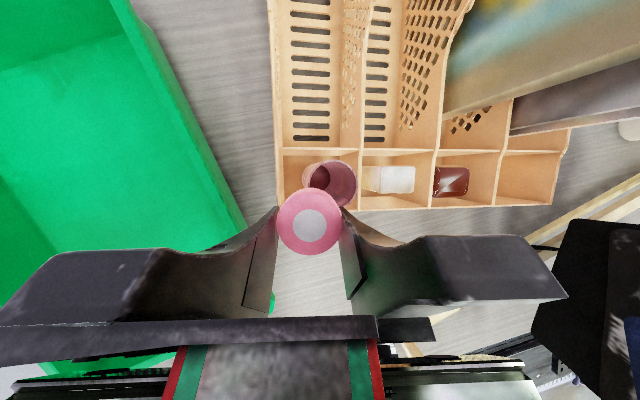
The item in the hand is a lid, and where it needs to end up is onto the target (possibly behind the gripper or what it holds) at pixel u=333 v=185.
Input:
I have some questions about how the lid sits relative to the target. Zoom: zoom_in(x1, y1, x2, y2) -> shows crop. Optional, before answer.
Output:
zoom_in(190, 130, 370, 310)
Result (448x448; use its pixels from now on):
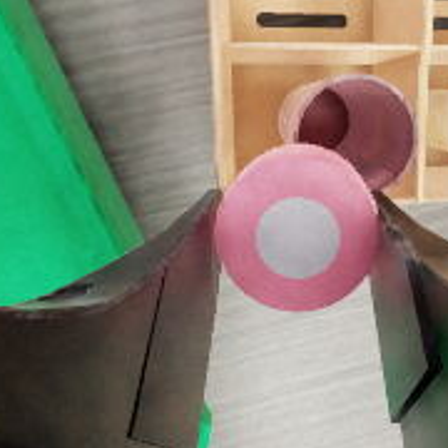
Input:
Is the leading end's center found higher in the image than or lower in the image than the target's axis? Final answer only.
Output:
Lower
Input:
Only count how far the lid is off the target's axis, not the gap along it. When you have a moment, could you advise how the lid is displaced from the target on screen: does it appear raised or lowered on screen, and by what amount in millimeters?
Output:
Lowered, 22.9 mm
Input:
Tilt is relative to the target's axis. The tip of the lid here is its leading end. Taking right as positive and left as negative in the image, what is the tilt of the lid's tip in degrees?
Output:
6°
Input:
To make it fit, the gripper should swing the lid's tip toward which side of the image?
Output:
Left
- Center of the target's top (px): [356, 138]
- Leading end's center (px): [300, 214]
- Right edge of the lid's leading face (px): [371, 213]
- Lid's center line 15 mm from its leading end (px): [298, 227]
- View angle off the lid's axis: 14°
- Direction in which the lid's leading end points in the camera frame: [-0.03, -0.16, 0.99]
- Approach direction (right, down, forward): [-0.14, -0.16, 0.98]
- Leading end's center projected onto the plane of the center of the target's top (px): [298, 209]
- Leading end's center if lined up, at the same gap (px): [361, 140]
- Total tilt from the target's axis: 6°
